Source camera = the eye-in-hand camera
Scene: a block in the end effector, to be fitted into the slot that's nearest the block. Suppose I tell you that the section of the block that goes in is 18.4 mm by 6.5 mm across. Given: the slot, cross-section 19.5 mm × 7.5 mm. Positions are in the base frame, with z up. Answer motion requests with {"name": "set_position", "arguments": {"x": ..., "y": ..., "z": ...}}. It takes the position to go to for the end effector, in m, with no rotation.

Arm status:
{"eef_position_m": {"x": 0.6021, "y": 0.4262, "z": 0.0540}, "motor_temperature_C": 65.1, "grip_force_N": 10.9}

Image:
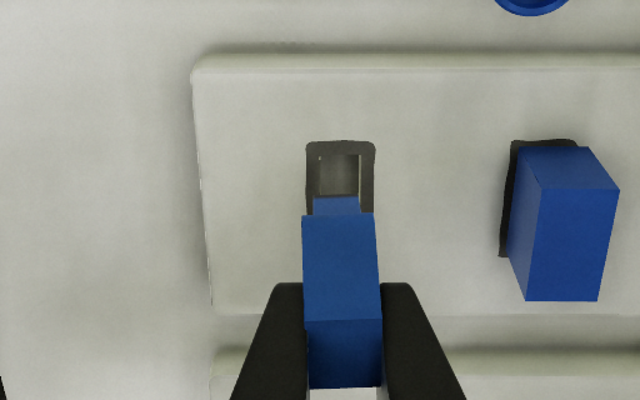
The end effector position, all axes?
{"x": 0.6021, "y": 0.4262, "z": 0.0540}

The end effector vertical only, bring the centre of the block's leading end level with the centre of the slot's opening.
{"name": "set_position", "arguments": {"x": 0.6021, "y": 0.4262, "z": 0.0300}}
